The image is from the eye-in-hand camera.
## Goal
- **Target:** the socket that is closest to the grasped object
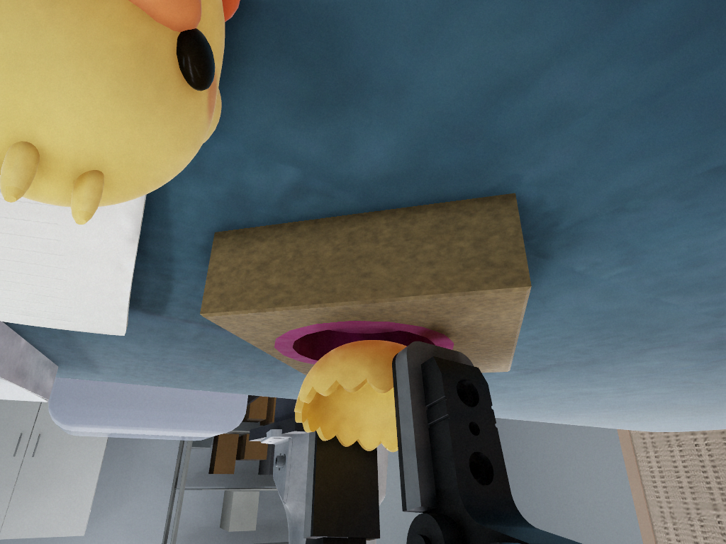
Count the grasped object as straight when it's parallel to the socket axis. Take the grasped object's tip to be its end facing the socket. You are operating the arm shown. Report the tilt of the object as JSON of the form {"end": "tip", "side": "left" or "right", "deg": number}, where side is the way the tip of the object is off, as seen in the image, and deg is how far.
{"end": "tip", "side": "right", "deg": 4}

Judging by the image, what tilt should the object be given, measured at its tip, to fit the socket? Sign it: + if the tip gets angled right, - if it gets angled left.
-4°

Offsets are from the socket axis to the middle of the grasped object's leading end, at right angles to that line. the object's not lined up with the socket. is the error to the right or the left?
to the right

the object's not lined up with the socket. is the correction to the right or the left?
to the left

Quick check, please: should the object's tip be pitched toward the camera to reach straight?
Yes
